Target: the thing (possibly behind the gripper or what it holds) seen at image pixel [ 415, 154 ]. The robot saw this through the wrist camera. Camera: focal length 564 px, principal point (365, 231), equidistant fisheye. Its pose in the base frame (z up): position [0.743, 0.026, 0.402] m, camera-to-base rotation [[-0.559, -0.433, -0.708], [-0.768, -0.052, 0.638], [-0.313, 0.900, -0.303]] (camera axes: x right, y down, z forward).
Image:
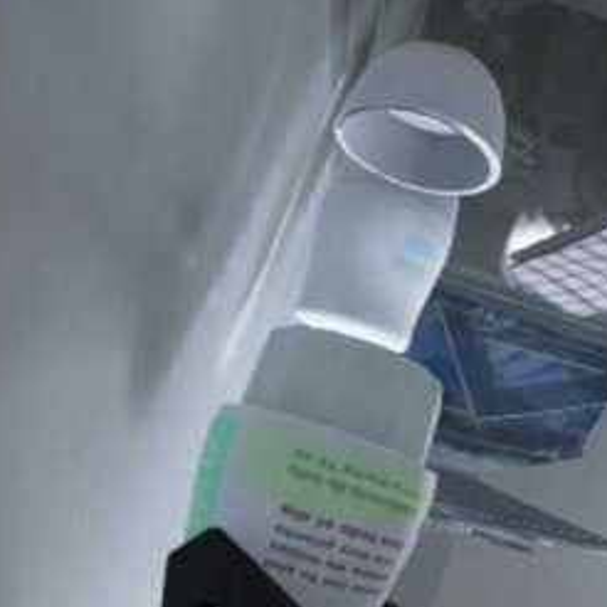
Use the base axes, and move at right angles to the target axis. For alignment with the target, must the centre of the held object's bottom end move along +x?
no
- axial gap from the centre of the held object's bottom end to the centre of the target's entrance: 68.5 mm
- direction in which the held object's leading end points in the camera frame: [0.30, -0.82, 0.50]
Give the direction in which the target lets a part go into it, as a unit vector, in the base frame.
[0.00, 0.00, -1.00]
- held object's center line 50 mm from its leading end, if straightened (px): (289, 553)
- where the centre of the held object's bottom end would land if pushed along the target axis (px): (430, 133)
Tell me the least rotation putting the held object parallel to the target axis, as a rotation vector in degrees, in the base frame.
[-8, -9, 0]
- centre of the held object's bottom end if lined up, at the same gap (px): (343, 368)
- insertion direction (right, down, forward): [0.31, -0.90, 0.30]
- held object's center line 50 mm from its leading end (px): (287, 560)
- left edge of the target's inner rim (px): (341, 130)
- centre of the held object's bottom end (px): (353, 367)
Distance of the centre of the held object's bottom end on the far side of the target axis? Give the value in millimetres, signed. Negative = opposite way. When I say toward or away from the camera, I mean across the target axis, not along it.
-15.8
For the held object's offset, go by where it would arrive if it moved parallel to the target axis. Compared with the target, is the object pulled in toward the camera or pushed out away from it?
Pulled in
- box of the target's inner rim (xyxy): [341, 110, 490, 191]
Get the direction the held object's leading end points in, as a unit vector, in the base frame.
[-0.16, 0.13, -0.98]
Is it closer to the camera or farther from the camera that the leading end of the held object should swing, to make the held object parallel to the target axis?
closer
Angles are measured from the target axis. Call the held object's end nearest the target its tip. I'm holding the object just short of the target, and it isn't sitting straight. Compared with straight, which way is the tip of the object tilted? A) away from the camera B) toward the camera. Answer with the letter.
A
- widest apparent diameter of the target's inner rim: 155 px
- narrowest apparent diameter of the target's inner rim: 70 px
